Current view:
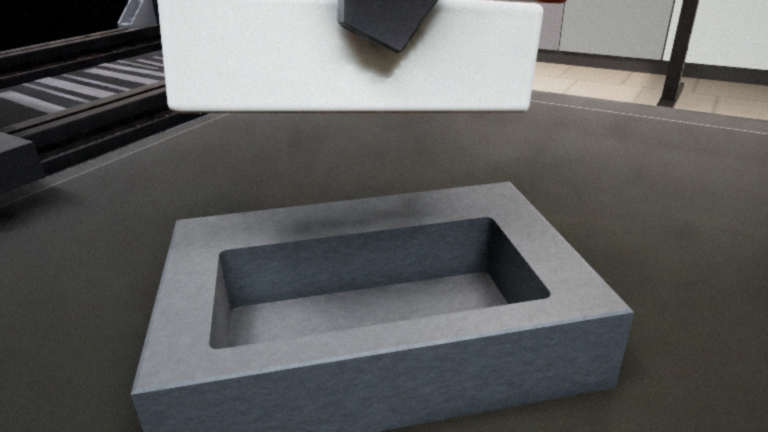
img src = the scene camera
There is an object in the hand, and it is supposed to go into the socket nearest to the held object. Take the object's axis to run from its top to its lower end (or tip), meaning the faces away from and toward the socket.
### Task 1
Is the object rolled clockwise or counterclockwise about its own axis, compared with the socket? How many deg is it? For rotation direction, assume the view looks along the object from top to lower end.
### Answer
2.2° counterclockwise
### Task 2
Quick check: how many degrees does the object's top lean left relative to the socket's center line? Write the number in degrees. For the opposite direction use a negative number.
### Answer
-4.8
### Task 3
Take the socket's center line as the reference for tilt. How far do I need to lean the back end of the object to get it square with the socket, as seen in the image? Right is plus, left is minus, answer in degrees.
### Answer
-4.8°
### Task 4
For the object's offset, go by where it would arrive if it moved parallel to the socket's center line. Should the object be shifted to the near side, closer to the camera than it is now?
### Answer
Yes
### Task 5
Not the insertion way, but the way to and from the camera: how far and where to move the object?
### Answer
9.7 mm closer to the camera
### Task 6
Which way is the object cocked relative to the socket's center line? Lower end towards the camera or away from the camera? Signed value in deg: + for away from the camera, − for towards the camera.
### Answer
-6.6
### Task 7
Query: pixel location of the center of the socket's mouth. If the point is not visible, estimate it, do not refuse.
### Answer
(373, 272)
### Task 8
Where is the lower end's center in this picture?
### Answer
(347, 98)
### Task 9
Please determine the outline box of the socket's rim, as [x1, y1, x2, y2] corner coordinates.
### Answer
[208, 216, 554, 350]
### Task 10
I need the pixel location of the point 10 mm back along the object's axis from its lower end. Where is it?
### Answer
(349, 50)
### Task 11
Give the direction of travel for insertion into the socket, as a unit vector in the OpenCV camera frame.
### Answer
[0.03, 0.87, 0.49]
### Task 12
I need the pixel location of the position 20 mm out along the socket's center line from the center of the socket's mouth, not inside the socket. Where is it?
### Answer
(370, 196)
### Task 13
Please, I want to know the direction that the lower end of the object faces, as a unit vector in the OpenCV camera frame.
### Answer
[-0.05, 0.92, 0.38]
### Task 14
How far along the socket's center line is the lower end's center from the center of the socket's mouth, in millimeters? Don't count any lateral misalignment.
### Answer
39.0 mm
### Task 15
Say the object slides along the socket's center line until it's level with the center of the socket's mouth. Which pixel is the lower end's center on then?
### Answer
(357, 250)
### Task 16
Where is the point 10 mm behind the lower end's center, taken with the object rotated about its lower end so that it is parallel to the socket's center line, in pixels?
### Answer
(345, 50)
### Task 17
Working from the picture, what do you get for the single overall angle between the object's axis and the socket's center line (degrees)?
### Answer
8.2
